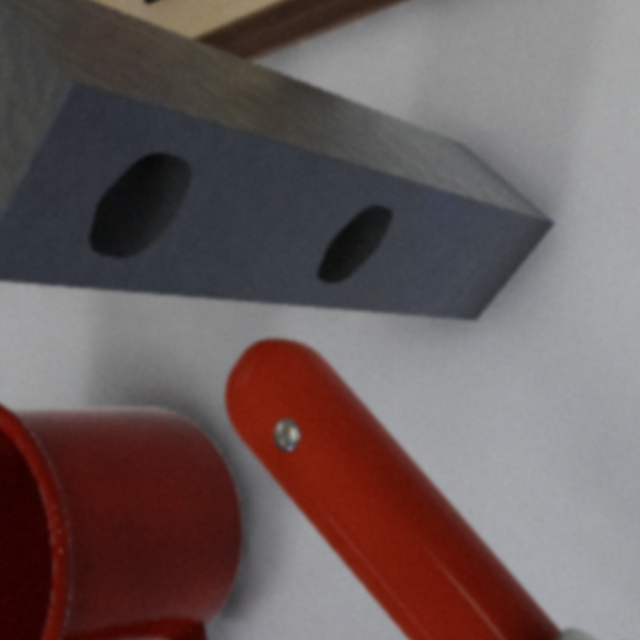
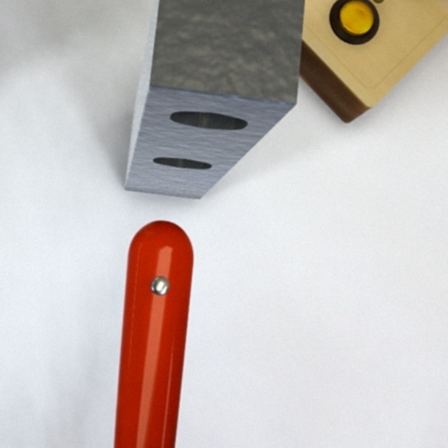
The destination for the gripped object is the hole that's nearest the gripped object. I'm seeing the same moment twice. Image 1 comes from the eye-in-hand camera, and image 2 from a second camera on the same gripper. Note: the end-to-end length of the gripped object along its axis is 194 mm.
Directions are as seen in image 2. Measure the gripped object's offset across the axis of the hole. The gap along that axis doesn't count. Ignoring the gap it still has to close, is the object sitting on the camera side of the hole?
No
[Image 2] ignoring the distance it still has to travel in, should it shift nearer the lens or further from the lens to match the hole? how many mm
nearer the lens, 8.9 mm
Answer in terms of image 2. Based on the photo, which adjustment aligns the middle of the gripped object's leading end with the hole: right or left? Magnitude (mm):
right, 9.1 mm
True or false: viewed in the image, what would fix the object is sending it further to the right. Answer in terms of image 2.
True
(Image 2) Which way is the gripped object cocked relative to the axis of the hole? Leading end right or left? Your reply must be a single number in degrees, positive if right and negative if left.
-1
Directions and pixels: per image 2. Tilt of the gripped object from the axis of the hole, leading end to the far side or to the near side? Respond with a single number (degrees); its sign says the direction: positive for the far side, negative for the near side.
0
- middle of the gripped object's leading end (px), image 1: [246, 356]
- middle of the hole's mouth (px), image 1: [140, 207]
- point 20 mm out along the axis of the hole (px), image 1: [208, 287]
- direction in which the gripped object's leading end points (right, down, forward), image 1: [-0.60, -0.65, 0.47]
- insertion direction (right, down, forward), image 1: [-0.59, -0.66, 0.46]
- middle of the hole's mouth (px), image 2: [208, 120]
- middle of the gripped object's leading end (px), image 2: [163, 220]
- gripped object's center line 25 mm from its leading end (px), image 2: [155, 315]
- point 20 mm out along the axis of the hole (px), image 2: [201, 196]
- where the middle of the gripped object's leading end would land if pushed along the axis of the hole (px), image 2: [174, 125]
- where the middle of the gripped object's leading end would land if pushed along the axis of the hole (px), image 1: [159, 252]
